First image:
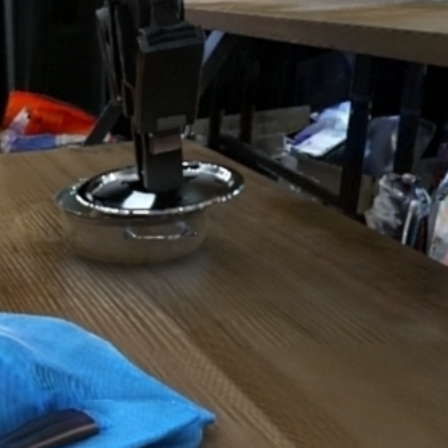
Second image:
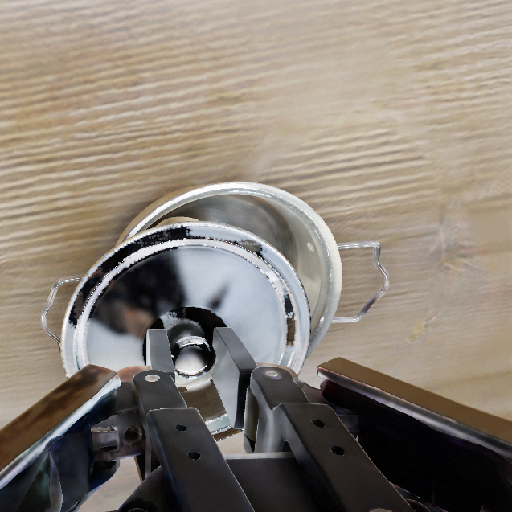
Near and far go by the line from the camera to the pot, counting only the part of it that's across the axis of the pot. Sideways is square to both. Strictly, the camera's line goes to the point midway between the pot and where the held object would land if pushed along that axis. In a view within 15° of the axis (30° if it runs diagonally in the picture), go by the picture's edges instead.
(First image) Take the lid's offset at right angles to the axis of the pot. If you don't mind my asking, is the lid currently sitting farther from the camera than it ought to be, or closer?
closer
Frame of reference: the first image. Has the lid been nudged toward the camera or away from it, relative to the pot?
Toward it
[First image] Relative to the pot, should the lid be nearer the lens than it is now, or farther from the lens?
Farther
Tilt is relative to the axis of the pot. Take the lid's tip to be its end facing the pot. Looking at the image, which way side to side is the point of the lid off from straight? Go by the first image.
Right
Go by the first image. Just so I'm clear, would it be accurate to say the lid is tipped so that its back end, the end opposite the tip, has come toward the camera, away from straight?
Yes
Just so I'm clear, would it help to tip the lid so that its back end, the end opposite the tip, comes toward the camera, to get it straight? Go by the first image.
No
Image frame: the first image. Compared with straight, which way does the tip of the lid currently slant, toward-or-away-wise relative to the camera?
Away from the camera
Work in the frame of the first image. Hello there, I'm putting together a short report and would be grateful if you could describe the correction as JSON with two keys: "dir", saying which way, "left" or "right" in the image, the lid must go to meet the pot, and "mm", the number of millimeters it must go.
{"dir": "left", "mm": 15.1}
